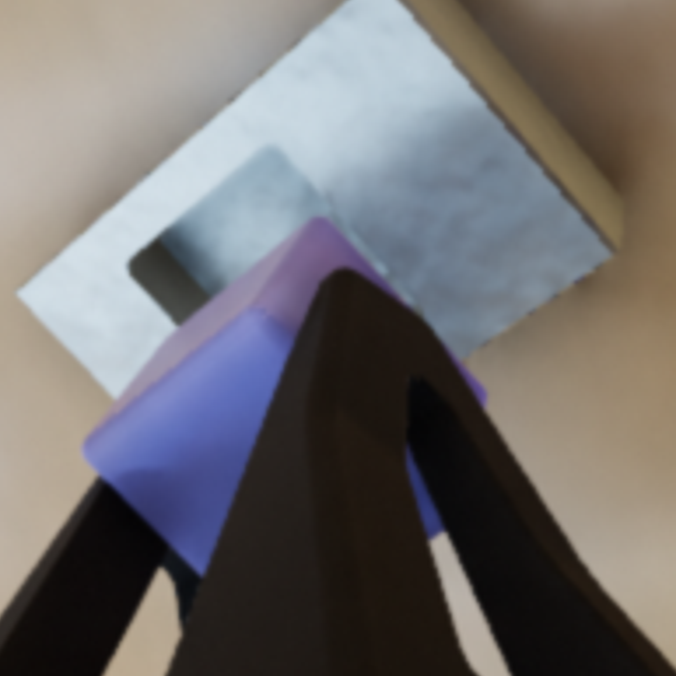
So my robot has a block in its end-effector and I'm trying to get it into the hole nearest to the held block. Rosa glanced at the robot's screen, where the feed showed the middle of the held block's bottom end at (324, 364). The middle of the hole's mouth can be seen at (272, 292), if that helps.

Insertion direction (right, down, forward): [0.20, -0.35, 0.91]
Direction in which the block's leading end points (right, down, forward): [0.19, -0.35, 0.92]
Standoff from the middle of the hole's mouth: 16 mm
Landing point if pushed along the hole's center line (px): (355, 308)
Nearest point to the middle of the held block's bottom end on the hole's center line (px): (234, 345)

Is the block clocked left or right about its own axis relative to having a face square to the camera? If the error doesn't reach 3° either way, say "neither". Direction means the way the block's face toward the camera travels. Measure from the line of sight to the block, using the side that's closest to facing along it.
Right

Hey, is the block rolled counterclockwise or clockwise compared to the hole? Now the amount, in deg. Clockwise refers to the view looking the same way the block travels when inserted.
Counterclockwise, 1.0°

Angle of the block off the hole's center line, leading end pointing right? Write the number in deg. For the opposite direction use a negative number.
-1.0

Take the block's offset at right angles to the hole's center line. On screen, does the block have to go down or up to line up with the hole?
Up

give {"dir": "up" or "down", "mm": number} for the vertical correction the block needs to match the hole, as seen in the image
{"dir": "up", "mm": 1}
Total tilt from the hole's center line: 1.0°
